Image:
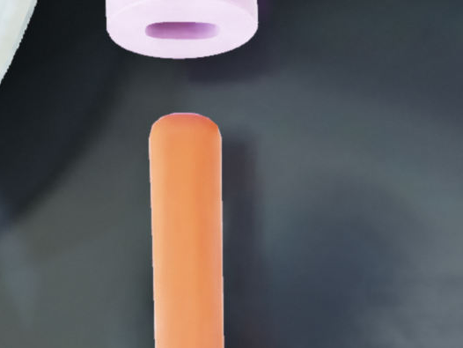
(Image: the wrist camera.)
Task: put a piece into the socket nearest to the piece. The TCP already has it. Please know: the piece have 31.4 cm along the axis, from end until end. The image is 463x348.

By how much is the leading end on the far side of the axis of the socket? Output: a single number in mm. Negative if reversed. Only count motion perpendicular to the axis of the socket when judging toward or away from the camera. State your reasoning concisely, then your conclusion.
Leading end at [184, 116], socket at [182, 30]
Gap along the axis ≈ 20.7 mm
Pushed straight in, it lands at [181, 31]
Its miss has a component of 0.3 px to the far side
Scale that way ≈ 1.74 px/mm
Offset = 0.3 / 1.74 = 0.2 mm
Final answer: 0.2
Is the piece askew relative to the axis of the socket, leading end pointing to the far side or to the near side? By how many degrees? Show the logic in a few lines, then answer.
If it were straight, the piece would be seen about 73° from end-on
It's seen about 63° from end-on
Its back end leans 73 - 63 = 10° to the near side, so its leading end points to the far side
Final answer: Far side, 10 deg
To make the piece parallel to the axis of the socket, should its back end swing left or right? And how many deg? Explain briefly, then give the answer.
Leading end at [184, 116]
50 mm back along its center line: [188, 330]
If it were straight, that would be at [192, 335]
The difference has a component of 3.6 px left
At about 4.62 px/mm, that's 3.6 / 4.62 = 0.8 mm
Its back end leans asin(0.8 / 50) = 1° that way, so its leading end points right
Final answer: Right, 1 deg
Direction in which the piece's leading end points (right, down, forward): [-0.03, -0.95, 0.30]
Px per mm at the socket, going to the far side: 1.7
